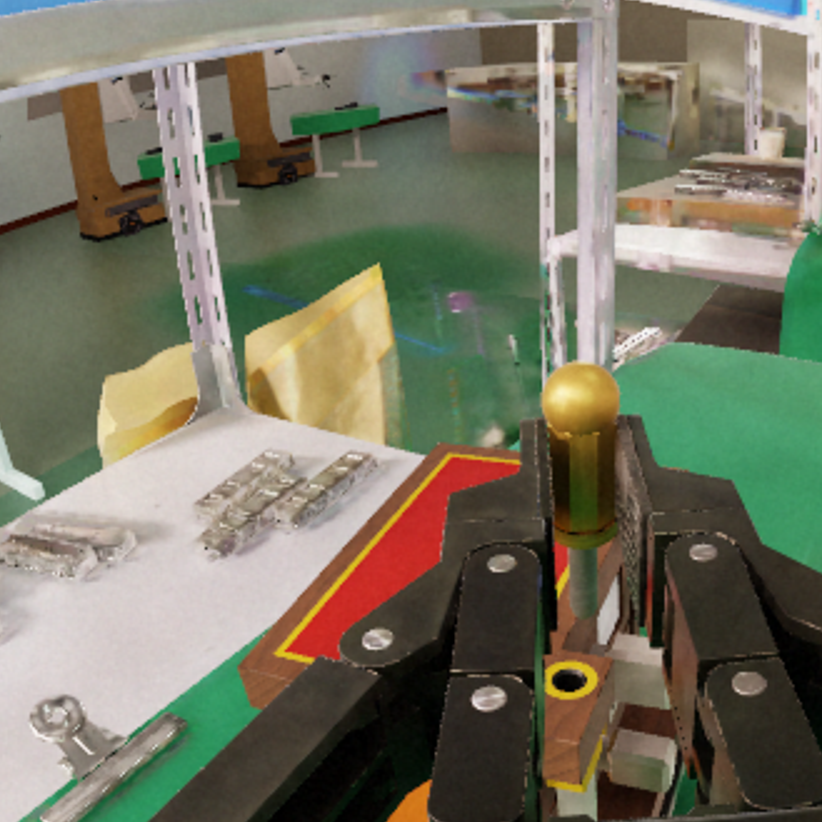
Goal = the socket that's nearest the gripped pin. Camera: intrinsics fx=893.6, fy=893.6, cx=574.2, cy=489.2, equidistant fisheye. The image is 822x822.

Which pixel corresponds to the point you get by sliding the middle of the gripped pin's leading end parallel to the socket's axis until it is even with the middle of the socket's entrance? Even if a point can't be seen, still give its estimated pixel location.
[586, 683]

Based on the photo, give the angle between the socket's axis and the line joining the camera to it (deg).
48°

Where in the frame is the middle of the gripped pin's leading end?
[583, 613]

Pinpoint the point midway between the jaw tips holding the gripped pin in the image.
[581, 459]

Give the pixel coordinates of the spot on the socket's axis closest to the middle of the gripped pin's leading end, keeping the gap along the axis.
[565, 608]

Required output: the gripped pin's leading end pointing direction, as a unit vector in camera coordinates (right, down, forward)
[0.02, 0.79, 0.61]

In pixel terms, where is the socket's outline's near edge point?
[569, 690]

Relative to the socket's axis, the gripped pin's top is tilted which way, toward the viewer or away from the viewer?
toward

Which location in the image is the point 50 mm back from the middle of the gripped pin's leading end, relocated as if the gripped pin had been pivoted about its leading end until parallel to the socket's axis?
[574, 396]

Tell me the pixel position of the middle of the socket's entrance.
[569, 679]

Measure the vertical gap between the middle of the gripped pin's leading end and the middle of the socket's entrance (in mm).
20.4 mm

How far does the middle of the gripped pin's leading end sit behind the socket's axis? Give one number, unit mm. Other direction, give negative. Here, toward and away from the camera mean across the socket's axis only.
-1.7

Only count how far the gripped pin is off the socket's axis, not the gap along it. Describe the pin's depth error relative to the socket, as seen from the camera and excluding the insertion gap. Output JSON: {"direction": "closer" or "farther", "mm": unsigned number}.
{"direction": "closer", "mm": 1.7}

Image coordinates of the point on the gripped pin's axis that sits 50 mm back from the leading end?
[581, 414]
